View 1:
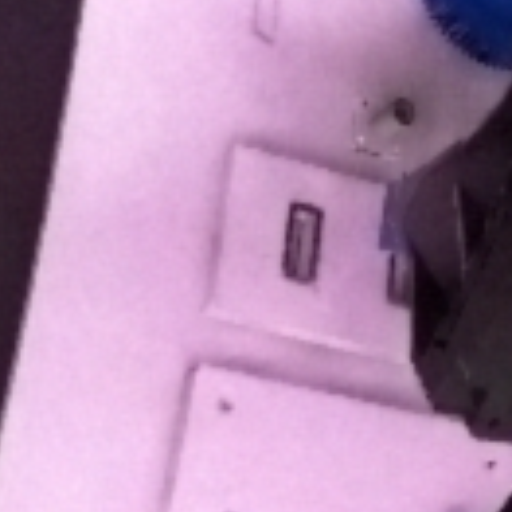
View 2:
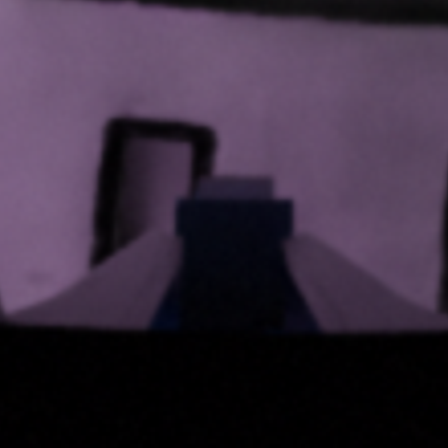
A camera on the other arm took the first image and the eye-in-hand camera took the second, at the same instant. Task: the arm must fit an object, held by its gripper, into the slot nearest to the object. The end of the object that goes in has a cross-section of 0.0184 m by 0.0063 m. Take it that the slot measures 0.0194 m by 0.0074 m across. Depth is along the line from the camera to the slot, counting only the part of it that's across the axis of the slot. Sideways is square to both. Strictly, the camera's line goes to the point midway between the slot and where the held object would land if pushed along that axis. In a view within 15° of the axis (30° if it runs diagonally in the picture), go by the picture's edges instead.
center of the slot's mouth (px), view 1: (302, 242)
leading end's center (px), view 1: (392, 218)
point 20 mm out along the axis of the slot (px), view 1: (335, 224)
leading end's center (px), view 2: (235, 275)
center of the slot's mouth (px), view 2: (149, 228)
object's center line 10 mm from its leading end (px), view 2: (233, 313)
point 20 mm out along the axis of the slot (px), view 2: (138, 244)
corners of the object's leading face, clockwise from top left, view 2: (199, 175), (274, 177), (271, 371), (197, 370)
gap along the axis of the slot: 36.2 mm
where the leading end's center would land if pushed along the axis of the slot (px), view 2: (238, 241)
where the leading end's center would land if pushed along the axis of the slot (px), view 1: (329, 251)

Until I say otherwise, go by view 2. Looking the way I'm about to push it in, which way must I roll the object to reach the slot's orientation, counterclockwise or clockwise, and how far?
Clockwise, 4°.

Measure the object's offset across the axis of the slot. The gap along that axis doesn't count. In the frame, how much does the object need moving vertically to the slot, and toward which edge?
1.2 mm, toward the top edge

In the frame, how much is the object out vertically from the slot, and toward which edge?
1.2 mm, toward the bottom edge

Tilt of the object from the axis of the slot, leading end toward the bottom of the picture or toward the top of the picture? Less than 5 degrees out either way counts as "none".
up

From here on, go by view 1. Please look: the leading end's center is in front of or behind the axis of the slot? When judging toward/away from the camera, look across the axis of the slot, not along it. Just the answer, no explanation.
behind

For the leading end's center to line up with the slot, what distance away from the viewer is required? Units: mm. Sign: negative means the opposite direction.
-7.0
